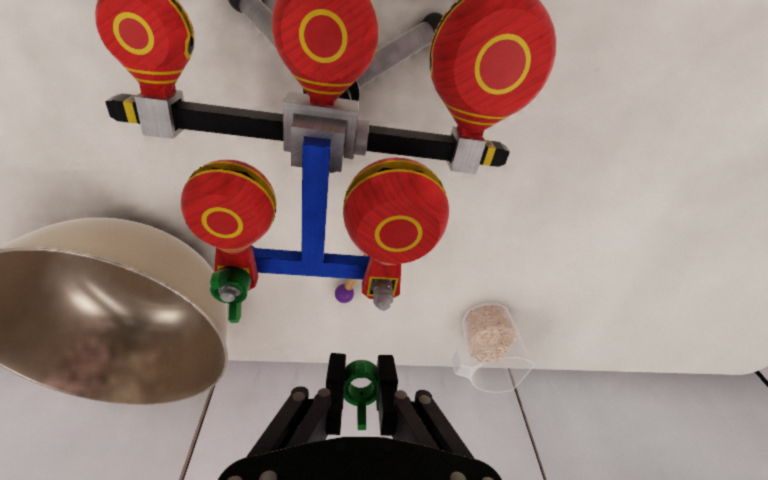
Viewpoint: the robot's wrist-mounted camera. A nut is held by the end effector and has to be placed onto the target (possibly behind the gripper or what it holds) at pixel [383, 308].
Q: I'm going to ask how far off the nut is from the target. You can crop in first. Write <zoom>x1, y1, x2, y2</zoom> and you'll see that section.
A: <zoom>290, 240, 490, 440</zoom>
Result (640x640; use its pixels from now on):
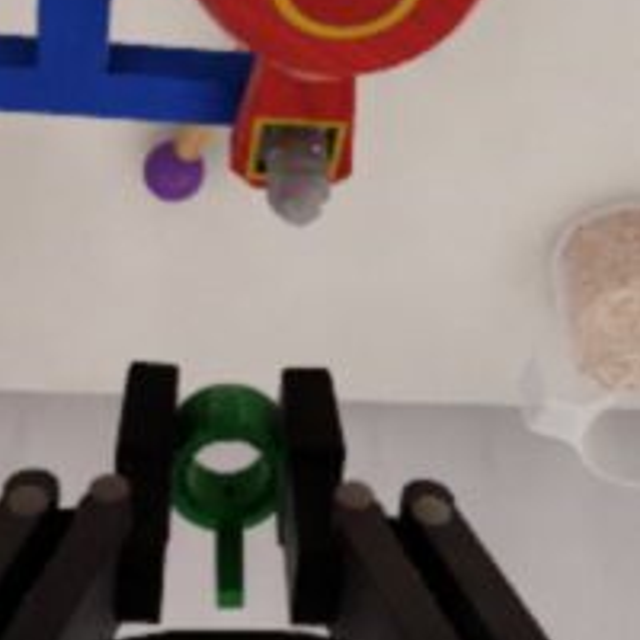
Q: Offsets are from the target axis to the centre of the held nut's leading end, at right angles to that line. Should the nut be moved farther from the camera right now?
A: No
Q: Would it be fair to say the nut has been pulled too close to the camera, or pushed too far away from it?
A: pushed
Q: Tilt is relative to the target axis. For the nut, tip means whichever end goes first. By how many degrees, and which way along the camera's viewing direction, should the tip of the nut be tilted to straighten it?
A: 23.8° toward the camera
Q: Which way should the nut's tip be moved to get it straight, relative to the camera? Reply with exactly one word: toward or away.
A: toward
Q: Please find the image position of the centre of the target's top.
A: (300, 218)
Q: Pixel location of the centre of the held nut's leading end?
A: (226, 433)
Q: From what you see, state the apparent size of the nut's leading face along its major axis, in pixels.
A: 119 px
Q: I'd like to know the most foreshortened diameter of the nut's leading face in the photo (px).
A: 103 px
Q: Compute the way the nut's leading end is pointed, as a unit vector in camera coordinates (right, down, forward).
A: [-0.07, -0.26, 0.96]
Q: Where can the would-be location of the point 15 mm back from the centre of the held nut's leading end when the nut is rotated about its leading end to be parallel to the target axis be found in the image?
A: (224, 529)
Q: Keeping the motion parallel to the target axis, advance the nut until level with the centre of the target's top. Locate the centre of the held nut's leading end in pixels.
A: (230, 267)
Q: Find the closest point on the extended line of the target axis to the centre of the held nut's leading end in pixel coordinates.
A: (305, 384)
